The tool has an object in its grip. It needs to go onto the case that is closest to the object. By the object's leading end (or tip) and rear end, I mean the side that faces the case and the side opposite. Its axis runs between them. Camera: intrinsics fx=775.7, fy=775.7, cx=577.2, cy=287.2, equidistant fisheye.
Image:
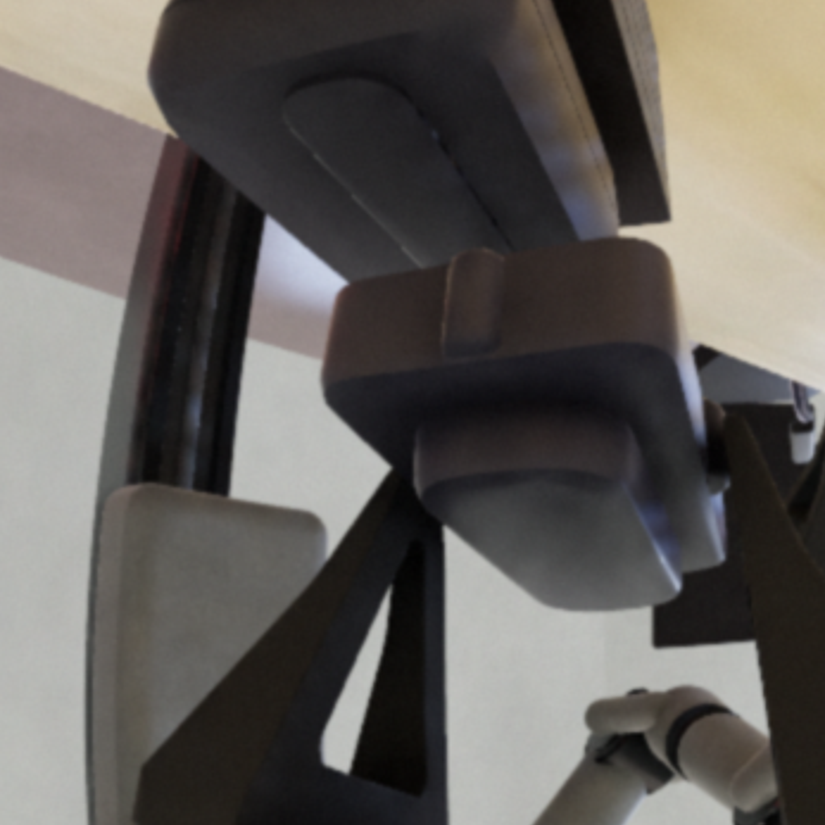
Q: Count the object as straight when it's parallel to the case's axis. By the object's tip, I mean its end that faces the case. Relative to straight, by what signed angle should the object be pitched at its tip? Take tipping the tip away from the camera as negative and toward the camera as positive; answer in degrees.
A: +14°
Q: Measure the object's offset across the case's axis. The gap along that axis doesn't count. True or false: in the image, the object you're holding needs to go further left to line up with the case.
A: True
